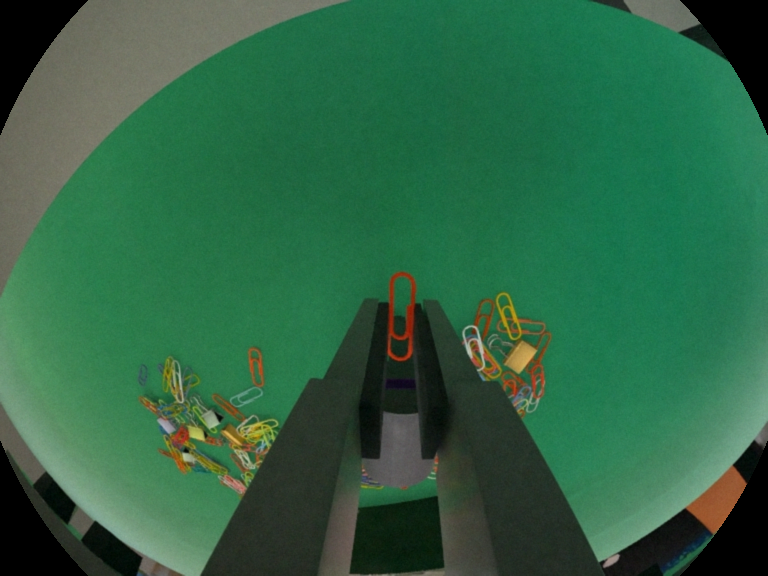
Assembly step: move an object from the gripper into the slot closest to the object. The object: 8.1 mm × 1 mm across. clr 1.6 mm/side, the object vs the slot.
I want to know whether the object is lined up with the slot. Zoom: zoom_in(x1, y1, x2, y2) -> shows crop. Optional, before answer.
zoom_in(320, 270, 490, 440)
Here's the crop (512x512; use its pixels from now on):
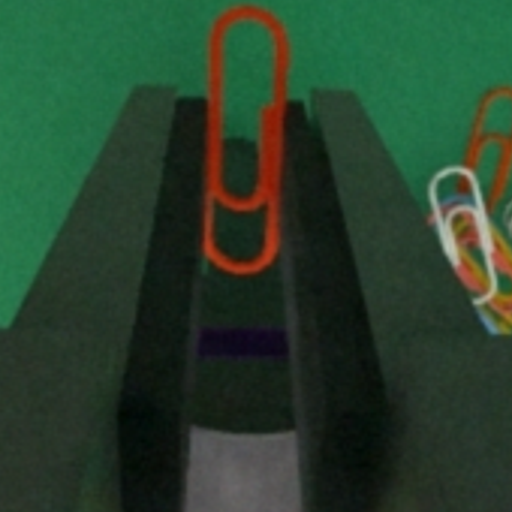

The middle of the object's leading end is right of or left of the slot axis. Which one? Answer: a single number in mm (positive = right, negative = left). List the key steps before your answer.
Leading end at (237, 272), slot at (249, 342)
Gap along the axis ≈ 8.7 mm
Pushed straight in, it lands at (234, 341)
Its miss has a component of 15.0 px left
Scale that way ≈ 9.49 px/mm
Offset = 15.0 / 9.49 = 1.6 mm
So: -1.6

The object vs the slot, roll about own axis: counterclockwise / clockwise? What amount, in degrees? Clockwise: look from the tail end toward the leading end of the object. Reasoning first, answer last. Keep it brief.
Across its leading end, its midline runs from (209, 268) to (265, 277)
Matched to the slot, that would run from (208, 272) to (266, 273)
So it's rolled about 16° clockwise
So: clockwise, 16°

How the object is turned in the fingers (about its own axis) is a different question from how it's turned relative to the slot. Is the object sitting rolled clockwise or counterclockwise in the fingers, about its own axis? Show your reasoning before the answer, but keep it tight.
Across its leading end, its midline runs from (209, 268) to (265, 277)
Square in the fingers, that would run from (208, 272) to (266, 273)
So it's rolled about 14° clockwise
So: clockwise

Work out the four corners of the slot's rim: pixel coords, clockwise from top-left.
(196, 330), (301, 330), (304, 355), (195, 354)

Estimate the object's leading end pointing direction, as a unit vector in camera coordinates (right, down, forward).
[0.00, 0.95, 0.31]

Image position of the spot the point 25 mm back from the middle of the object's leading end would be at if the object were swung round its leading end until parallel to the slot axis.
(244, 34)

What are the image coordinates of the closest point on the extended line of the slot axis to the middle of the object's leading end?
(253, 274)
